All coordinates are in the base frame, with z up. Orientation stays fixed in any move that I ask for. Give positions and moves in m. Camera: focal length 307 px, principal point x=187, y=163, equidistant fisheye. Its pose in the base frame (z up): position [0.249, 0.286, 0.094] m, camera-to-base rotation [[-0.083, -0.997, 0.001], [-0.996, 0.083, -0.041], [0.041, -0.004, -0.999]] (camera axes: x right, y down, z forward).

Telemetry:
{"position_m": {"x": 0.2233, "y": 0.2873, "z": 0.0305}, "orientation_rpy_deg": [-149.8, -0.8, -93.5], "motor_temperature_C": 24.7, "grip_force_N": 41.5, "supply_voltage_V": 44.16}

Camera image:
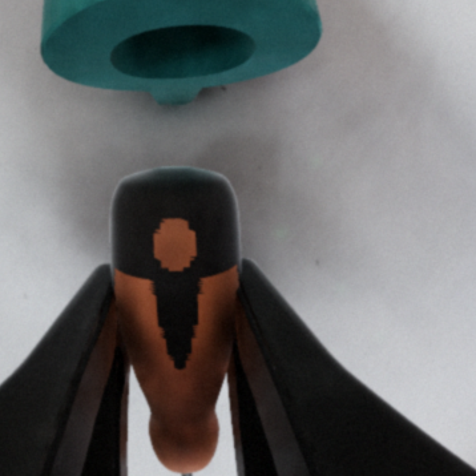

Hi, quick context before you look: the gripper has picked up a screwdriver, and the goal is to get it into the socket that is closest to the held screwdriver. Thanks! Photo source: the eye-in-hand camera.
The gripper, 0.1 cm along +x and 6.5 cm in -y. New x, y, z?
{"x": 0.2243, "y": 0.2223, "z": 0.0305}

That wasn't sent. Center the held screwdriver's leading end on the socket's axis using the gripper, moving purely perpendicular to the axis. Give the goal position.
{"x": 0.2233, "y": 0.2842, "z": 0.0332}

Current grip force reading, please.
41.5 N
